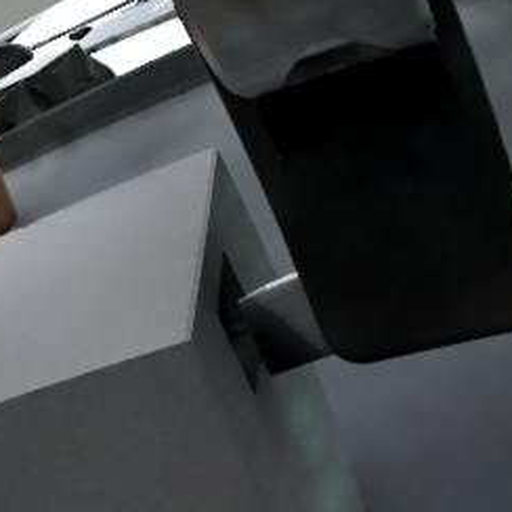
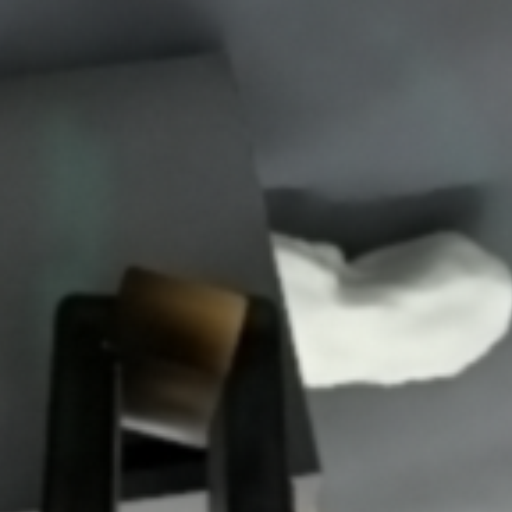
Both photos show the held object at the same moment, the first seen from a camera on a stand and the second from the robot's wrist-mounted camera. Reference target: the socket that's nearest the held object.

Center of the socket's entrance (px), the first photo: (239, 320)
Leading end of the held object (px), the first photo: (268, 328)
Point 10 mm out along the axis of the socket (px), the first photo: (325, 295)
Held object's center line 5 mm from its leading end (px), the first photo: (308, 312)
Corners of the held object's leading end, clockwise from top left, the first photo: (236, 300), (265, 284), (295, 352), (270, 378)
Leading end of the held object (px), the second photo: (167, 405)
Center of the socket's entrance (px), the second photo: (167, 426)
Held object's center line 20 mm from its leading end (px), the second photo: (173, 356)
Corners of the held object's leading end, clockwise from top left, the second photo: (127, 361), (224, 387), (207, 450), (108, 422)
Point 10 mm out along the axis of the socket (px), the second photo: (165, 396)
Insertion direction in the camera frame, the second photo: [0.00, 0.56, 0.83]
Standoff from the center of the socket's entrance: 2.7 mm
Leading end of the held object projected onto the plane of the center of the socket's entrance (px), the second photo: (167, 413)
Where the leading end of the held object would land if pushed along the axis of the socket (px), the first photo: (246, 335)
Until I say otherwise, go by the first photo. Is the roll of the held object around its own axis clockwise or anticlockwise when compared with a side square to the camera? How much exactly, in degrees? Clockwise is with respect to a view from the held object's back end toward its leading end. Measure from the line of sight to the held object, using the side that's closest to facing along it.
5° anticlockwise
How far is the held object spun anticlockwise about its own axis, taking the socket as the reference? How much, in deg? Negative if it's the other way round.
-23
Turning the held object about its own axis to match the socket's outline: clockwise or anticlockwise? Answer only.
Anticlockwise
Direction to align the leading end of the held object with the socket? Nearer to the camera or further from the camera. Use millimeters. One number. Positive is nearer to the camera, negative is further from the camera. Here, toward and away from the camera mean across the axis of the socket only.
0.6
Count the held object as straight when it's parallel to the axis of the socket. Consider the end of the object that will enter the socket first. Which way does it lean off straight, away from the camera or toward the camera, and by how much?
Away from the camera, 5°
